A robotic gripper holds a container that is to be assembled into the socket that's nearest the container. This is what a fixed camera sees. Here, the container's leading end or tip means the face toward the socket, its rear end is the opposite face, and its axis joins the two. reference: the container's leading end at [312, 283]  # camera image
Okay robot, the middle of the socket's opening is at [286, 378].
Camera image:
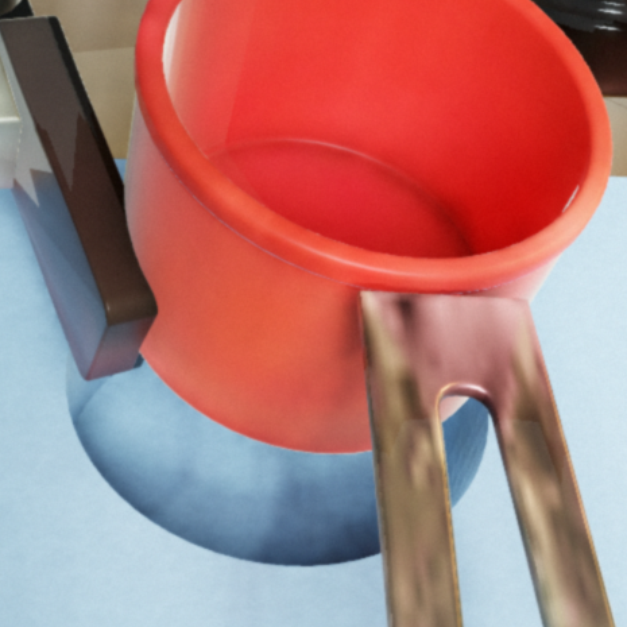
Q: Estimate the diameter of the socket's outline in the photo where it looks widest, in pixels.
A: 427
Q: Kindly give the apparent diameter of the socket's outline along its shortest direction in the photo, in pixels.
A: 328
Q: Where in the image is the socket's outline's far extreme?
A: [321, 239]
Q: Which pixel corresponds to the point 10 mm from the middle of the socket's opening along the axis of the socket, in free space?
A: [299, 327]
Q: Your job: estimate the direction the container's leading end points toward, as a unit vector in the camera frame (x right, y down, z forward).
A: [-0.28, 0.55, 0.78]
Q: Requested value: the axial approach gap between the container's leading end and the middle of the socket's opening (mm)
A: 9.9
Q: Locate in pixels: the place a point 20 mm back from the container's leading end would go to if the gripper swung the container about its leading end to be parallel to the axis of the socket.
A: [343, 163]
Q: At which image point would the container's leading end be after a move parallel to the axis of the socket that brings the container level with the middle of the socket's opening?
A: [299, 334]
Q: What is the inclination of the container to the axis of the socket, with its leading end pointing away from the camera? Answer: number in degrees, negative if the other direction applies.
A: +7
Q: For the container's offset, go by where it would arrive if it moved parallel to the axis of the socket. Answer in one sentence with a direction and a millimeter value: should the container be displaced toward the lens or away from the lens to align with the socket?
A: It should be displaced 8.0 mm toward the lens.
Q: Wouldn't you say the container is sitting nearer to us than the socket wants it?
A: No
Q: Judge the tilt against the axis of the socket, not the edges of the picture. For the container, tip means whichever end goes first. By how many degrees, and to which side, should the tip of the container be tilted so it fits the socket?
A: 4° to the right
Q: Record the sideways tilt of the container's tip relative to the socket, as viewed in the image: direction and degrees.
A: Left, 4°
